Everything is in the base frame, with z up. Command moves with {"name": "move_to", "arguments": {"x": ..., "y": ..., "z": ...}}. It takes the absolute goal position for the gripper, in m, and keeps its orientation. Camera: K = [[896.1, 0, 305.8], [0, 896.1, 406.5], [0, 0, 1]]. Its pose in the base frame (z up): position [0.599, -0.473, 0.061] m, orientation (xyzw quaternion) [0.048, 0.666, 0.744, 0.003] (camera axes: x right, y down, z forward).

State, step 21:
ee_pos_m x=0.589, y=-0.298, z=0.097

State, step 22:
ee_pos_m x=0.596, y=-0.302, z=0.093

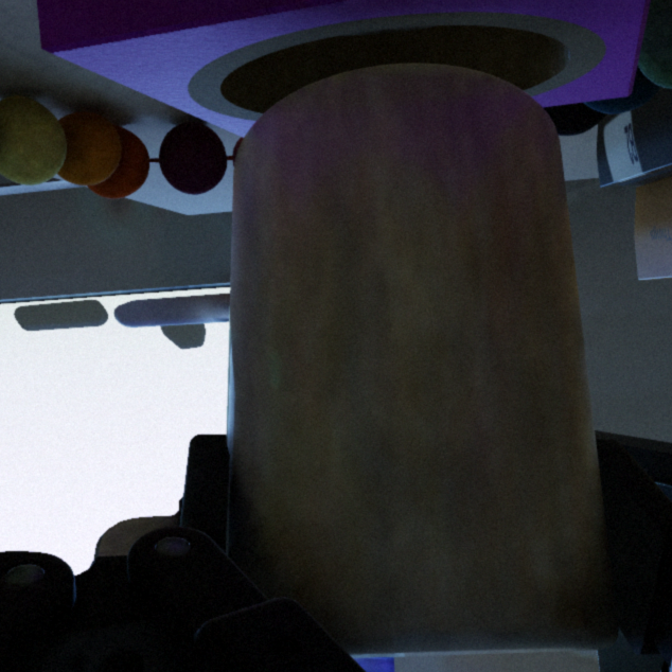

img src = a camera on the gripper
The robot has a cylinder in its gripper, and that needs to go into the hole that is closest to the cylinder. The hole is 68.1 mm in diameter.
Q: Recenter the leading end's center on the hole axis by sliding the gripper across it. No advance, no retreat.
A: {"name": "move_to", "arguments": {"x": 0.595, "y": -0.301, "z": 0.093}}
